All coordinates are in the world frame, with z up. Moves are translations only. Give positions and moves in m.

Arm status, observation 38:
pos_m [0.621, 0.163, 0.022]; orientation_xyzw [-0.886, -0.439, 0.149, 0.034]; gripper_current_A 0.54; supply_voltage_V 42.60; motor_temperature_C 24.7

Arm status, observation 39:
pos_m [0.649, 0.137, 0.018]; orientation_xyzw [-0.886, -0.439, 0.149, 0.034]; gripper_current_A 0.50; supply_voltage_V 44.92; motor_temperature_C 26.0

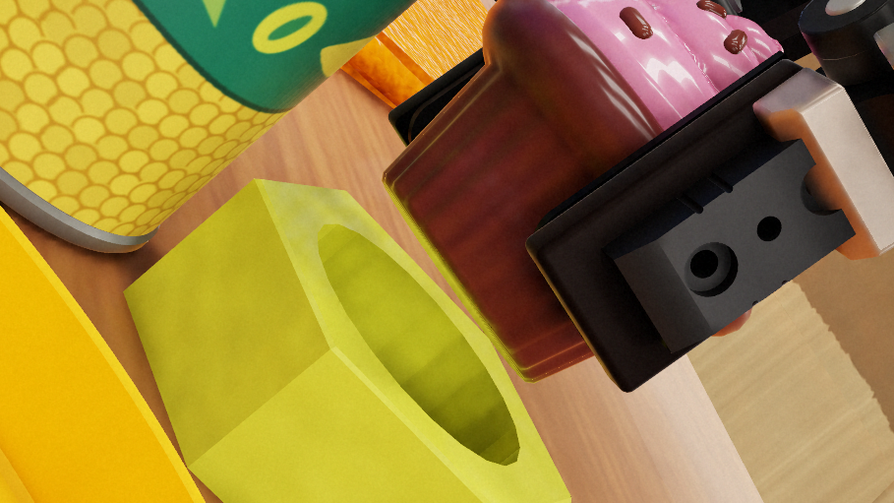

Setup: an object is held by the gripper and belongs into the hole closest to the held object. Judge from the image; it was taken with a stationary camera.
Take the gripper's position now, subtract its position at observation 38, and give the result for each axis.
[0.028, -0.026, -0.004]
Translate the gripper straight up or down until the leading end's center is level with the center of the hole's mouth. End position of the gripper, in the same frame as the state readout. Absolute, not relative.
[0.649, 0.137, 0.007]
